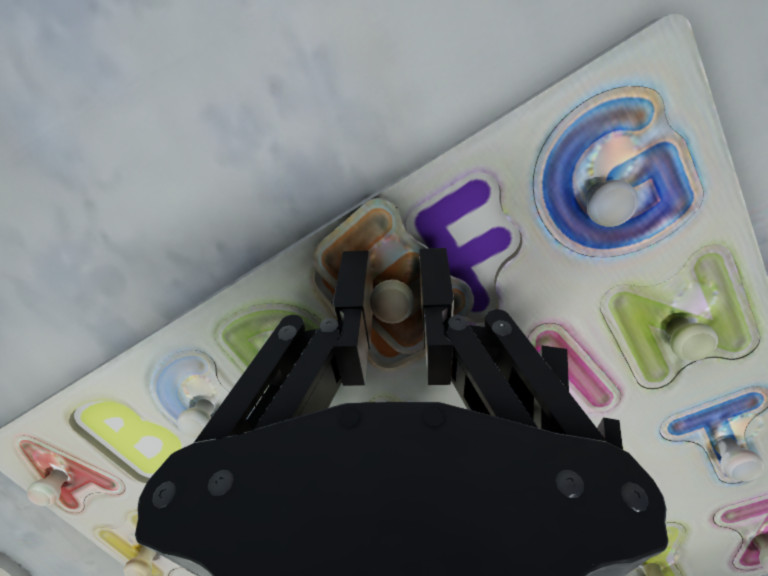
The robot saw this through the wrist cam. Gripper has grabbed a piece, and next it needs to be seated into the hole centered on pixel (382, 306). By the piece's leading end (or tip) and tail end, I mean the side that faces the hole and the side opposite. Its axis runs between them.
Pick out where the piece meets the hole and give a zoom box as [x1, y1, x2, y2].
[200, 90, 580, 470]
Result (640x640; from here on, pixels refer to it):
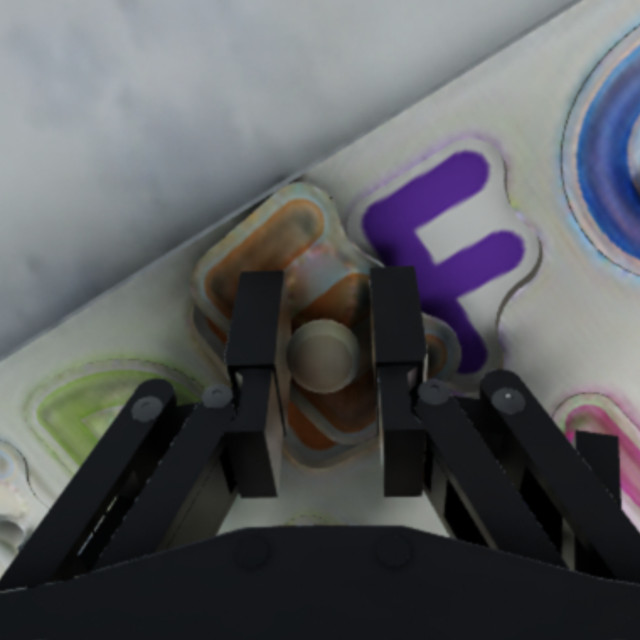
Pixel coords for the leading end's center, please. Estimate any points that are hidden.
(327, 316)
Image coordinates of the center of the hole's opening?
(308, 365)
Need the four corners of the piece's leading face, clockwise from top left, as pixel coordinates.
(178, 279), (302, 162), (474, 352), (348, 451)
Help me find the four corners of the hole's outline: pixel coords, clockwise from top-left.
(173, 315), (304, 229), (437, 413), (310, 480)
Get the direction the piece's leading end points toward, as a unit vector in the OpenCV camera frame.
[0.06, -0.32, 0.95]
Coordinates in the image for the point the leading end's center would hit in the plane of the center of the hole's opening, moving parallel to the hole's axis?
(328, 300)
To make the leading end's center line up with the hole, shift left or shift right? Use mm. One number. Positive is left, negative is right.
2.3
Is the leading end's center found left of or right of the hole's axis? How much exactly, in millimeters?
2.3 mm right
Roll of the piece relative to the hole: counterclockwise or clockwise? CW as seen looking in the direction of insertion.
counterclockwise
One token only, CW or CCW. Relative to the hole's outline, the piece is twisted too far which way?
CCW
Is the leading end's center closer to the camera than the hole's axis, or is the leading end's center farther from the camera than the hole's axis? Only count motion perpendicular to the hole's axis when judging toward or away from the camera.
closer
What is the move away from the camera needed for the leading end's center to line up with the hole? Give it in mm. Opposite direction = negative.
14.4
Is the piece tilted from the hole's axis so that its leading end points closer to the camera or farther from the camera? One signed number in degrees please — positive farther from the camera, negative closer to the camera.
7
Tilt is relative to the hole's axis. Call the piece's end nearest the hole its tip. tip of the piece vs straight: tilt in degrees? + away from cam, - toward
+7°
